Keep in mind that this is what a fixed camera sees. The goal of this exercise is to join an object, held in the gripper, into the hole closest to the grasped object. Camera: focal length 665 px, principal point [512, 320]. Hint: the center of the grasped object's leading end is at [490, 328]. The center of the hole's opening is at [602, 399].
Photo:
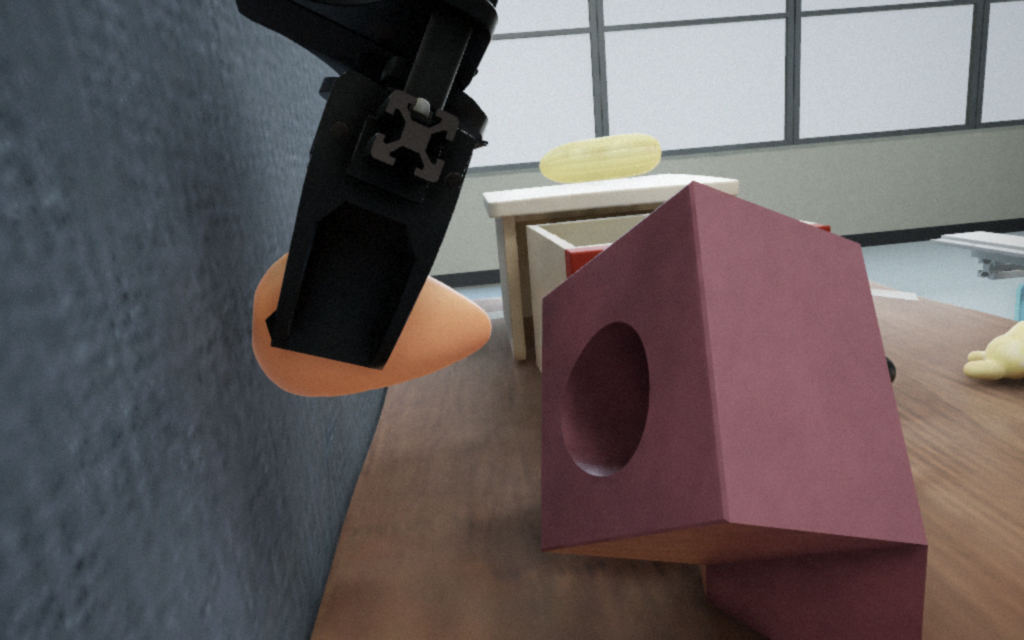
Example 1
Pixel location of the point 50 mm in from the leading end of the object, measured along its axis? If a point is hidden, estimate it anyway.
[265, 321]
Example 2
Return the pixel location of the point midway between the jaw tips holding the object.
[313, 346]
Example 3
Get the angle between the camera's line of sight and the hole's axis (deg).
57 deg
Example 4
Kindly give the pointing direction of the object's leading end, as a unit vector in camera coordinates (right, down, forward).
[0.94, 0.04, 0.33]
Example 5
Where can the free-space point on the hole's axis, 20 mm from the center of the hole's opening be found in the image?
[525, 384]
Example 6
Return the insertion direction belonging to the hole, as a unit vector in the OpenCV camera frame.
[0.89, 0.21, 0.41]
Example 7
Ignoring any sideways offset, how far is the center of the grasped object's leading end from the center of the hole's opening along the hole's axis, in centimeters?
2.4 cm
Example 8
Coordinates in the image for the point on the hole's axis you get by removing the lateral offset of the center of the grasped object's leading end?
[508, 380]
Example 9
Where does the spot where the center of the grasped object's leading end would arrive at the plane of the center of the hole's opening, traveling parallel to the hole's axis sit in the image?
[576, 348]
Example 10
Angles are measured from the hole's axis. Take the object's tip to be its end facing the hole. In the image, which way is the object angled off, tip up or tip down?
Tip up
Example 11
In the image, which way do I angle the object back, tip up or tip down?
Tip down
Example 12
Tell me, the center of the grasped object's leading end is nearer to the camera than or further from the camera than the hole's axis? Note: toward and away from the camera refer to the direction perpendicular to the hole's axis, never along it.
further
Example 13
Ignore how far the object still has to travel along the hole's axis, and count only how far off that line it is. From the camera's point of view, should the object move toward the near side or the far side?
Toward the near side.
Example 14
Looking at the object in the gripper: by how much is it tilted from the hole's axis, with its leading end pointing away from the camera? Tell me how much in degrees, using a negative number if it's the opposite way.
-5
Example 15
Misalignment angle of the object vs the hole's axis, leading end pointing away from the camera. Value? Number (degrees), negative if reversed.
-5
